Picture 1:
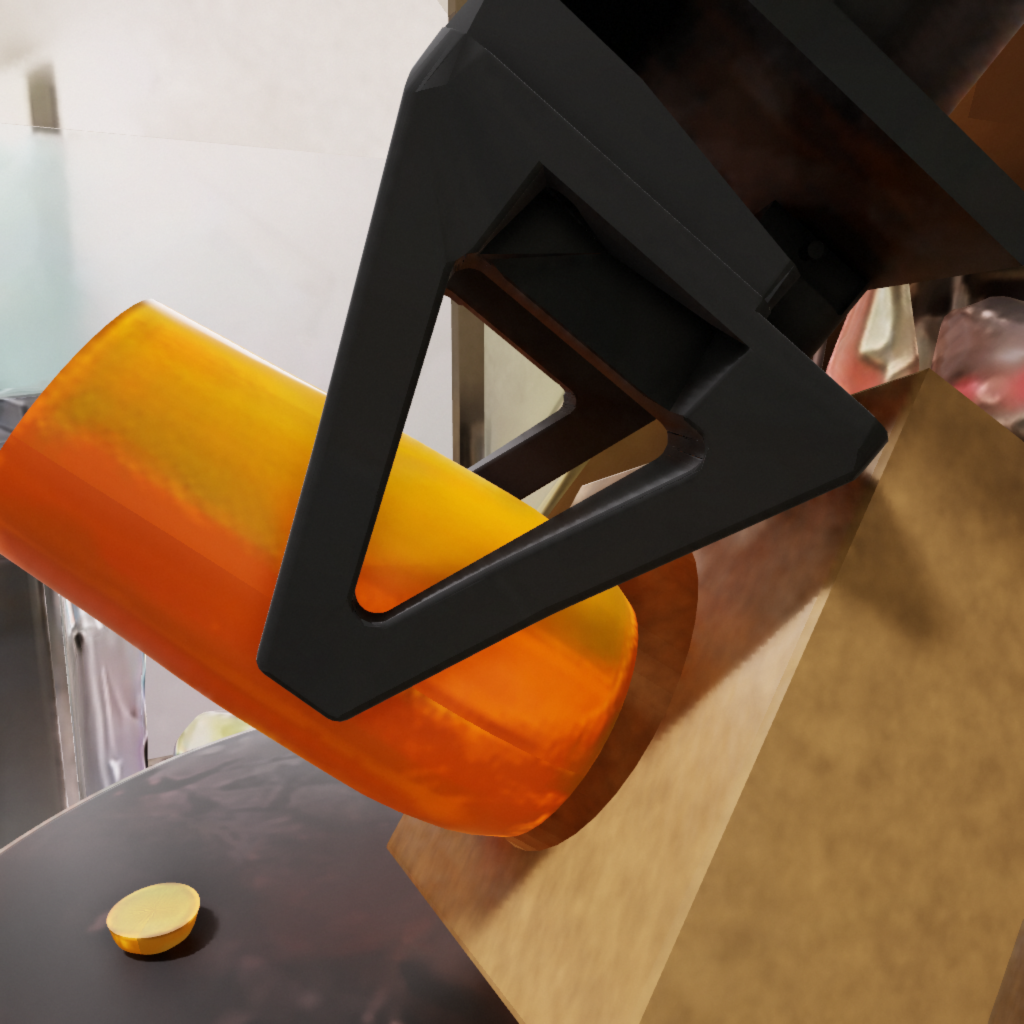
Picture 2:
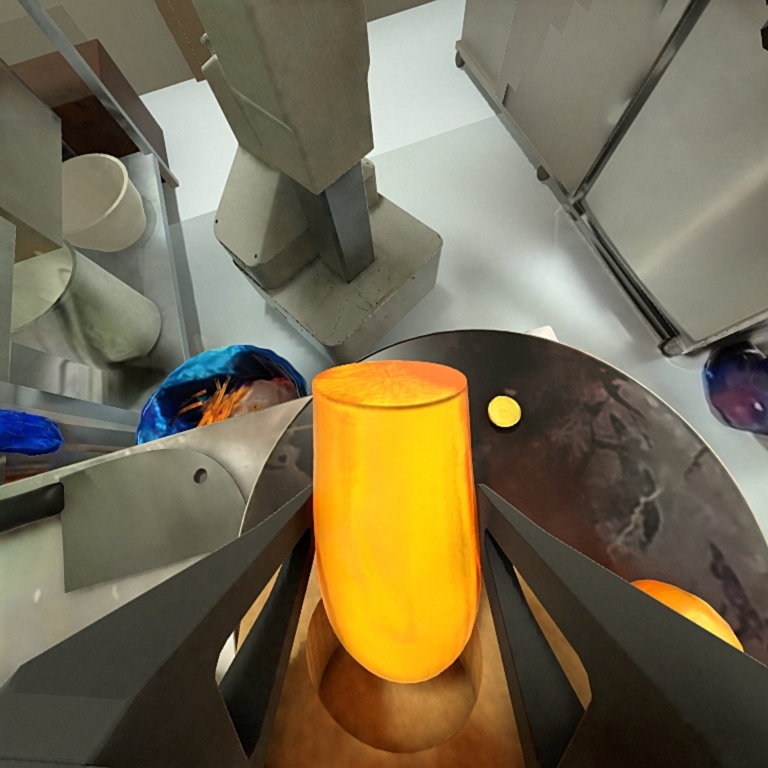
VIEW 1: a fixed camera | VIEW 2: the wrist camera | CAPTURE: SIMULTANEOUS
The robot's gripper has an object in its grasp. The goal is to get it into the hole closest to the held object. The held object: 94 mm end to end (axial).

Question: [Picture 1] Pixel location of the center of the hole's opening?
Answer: [590, 679]
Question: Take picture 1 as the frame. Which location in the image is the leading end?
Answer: [559, 708]
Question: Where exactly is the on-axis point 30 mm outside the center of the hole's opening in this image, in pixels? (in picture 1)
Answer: [446, 591]
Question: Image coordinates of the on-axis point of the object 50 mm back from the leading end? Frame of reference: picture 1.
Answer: [317, 561]
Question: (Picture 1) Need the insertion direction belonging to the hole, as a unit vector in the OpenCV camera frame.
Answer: [0.82, 0.53, 0.22]
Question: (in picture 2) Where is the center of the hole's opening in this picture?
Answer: [391, 633]
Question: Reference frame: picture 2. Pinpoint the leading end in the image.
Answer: [399, 609]
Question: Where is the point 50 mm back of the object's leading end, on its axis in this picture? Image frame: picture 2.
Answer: [393, 502]
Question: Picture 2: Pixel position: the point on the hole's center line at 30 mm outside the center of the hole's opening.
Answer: [387, 569]
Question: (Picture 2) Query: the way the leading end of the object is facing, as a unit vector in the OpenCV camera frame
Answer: [0.05, 0.95, 0.30]
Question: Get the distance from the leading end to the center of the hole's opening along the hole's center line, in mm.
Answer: 0.4 mm
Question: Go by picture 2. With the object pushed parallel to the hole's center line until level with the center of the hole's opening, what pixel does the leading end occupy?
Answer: [399, 610]
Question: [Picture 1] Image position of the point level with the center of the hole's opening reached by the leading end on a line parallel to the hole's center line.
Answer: [561, 709]
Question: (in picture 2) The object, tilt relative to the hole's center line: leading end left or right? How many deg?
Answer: 0°
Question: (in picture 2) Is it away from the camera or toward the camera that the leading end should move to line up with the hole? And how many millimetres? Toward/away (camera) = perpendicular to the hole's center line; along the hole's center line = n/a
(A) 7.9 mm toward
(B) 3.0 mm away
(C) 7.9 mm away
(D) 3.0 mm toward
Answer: A
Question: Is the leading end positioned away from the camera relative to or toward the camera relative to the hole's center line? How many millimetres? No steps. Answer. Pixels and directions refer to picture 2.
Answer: Away, 7.9 mm
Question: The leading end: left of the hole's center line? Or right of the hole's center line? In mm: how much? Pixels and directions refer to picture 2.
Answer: Right, 3.3 mm
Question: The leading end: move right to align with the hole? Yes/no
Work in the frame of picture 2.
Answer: No
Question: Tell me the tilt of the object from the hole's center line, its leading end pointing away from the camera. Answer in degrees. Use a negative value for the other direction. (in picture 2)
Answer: 1
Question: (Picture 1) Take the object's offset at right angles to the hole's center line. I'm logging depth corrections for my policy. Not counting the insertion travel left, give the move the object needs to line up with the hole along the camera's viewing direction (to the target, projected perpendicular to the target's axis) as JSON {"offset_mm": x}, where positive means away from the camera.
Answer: {"offset_mm": -4.6}
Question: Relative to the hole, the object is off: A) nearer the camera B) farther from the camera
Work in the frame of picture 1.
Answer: B
